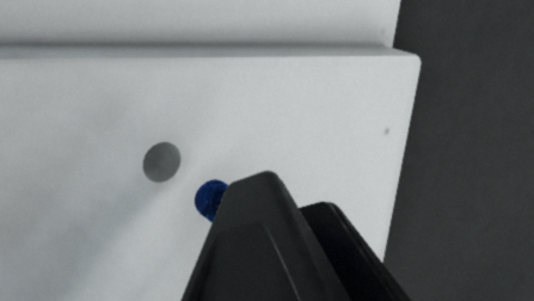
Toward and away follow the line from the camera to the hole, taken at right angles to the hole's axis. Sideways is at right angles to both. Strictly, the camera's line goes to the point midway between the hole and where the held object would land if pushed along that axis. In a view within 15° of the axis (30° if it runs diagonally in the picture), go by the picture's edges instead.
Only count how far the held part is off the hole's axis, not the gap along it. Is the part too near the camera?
No
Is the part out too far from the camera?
Yes
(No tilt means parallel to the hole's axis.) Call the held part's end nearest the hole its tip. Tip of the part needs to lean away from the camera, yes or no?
No
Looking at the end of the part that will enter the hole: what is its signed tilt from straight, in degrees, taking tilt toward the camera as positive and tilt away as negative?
-8°
